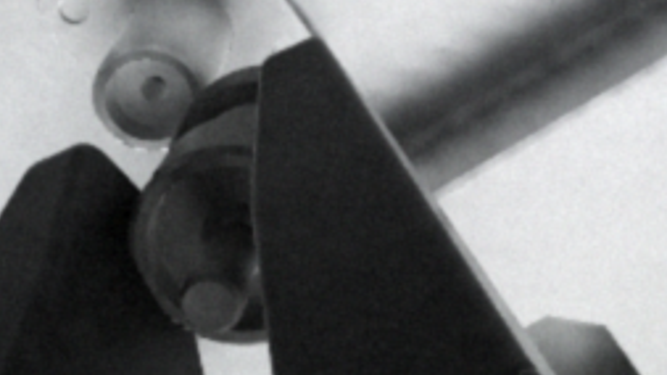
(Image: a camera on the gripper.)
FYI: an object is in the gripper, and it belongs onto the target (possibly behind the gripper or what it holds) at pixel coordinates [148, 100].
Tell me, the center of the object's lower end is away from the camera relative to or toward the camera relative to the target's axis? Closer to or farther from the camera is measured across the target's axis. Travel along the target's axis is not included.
Away
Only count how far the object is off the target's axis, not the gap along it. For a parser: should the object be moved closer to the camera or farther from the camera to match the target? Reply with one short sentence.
It should be moved closer to the camera.
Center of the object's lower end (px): (277, 159)
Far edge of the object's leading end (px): (247, 246)
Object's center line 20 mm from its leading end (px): (218, 287)
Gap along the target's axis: 1.5 mm
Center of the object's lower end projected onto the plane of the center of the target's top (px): (279, 150)
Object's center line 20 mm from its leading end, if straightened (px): (247, 305)
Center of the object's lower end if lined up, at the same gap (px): (145, 108)
